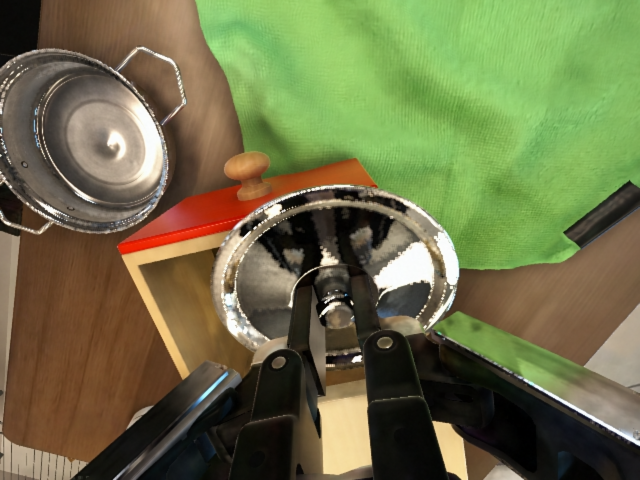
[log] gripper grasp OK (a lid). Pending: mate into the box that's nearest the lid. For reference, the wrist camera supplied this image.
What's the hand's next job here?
Swing the lid's tail end 3 degrees left and 13 degrees towards the camera, pivoting on its leading end. Shift the lid 21 mm left and 38 mm away from the camera. Then push it straight in.
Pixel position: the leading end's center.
(334, 291)
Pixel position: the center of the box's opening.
(285, 345)
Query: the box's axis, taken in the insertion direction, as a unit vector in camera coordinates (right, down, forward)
[0.00, -0.38, 0.93]
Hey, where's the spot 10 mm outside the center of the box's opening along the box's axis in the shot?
(283, 359)
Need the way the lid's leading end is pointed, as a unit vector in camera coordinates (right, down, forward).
[-0.04, -0.57, 0.82]
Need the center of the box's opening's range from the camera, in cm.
17.4 cm
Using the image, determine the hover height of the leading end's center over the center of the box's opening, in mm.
12 mm
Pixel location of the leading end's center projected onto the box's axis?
(283, 362)
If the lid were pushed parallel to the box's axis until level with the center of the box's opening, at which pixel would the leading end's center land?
(333, 278)
